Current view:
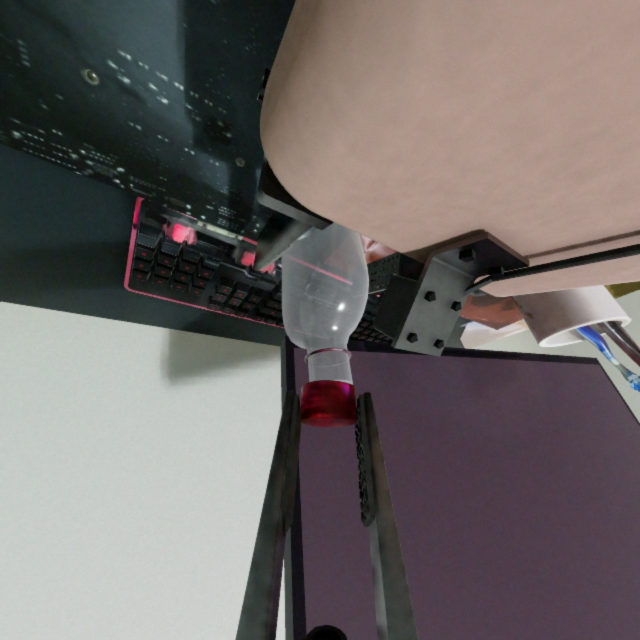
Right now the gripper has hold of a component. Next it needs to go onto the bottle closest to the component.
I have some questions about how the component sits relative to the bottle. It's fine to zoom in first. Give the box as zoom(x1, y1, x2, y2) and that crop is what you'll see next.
zoom(270, 340, 380, 450)
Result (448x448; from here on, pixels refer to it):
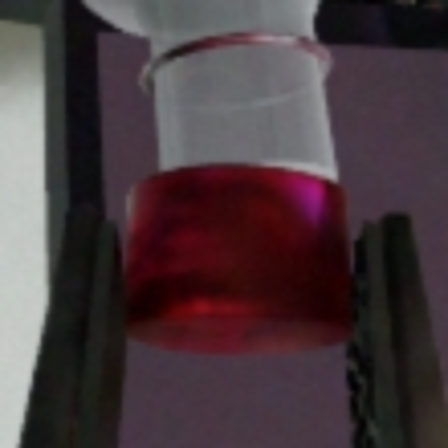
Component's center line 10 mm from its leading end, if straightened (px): x=245, y=274
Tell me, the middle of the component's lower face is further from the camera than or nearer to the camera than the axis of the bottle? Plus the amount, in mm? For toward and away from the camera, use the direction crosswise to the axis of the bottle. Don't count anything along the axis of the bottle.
Unclear from this view: somewhere between 14.0 mm nearer and 4.0 mm nearer. I'd look again from closer, or from another side.
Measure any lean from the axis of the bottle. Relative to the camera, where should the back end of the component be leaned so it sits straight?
Away from the camera
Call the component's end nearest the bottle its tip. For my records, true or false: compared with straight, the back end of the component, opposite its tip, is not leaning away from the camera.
True
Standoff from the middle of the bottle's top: 2.6 mm
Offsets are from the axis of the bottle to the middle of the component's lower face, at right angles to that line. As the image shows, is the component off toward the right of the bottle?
No
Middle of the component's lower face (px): x=236, y=198
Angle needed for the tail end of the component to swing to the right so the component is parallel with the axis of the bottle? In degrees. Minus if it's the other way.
6
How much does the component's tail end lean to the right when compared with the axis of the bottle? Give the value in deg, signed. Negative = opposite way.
-6
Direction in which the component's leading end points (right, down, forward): [0.01, -0.85, 0.52]
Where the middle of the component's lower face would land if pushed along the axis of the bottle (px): x=234, y=179
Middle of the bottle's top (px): x=249, y=188
